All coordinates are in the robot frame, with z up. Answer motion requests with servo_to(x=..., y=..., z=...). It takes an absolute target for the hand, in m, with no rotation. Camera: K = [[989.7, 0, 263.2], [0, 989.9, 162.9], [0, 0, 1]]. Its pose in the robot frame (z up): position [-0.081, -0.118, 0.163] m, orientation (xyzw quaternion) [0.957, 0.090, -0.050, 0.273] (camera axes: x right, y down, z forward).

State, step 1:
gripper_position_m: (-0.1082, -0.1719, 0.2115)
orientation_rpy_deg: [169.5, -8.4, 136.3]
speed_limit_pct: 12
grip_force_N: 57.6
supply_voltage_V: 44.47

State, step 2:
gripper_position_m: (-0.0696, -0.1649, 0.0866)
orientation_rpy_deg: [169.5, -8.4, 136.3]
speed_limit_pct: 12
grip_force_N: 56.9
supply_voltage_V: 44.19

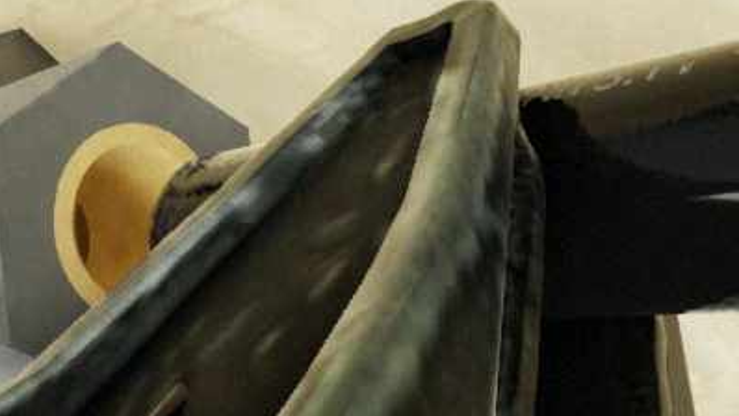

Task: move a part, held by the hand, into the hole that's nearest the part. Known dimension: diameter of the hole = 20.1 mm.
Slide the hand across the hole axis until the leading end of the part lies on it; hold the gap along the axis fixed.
servo_to(x=-0.0688, y=-0.1631, z=0.0831)

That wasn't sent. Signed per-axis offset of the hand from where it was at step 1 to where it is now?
(0.0386, 0.0070, -0.1249)
